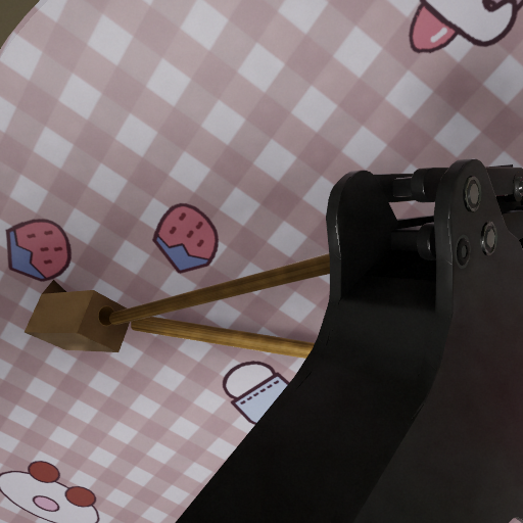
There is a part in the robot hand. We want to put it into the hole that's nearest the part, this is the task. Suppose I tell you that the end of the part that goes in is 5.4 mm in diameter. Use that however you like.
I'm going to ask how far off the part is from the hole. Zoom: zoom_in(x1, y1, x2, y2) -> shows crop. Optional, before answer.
zoom_in(70, 270, 180, 380)
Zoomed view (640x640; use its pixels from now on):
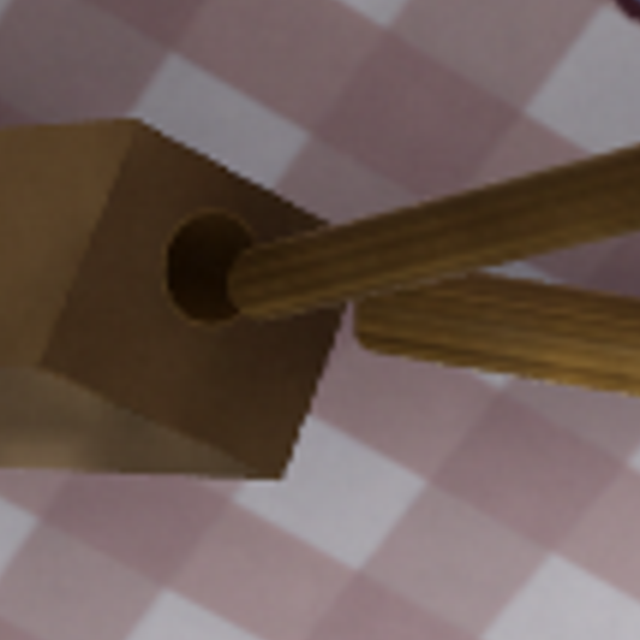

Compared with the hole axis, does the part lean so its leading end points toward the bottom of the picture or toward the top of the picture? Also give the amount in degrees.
Down, 11 deg

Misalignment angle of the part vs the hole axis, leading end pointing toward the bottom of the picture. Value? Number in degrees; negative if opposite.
+11

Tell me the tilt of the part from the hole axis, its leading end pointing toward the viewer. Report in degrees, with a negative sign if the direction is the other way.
+14

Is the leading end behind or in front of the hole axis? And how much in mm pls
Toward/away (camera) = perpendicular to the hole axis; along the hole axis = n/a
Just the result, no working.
Behind, 1.2 mm

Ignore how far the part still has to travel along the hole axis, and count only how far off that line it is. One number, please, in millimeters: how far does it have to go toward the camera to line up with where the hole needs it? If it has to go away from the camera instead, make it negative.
+1.2 mm
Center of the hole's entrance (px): [212, 268]
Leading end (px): [245, 287]
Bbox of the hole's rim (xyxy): [164, 213, 259, 323]
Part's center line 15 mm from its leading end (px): [421, 242]
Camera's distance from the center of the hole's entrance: 21.4 cm
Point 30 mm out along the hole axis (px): [502, 261]
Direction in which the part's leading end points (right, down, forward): [-0.89, 0.24, 0.38]
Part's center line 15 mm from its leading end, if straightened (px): [385, 285]
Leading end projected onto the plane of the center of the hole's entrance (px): [227, 288]
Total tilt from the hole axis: 17 deg
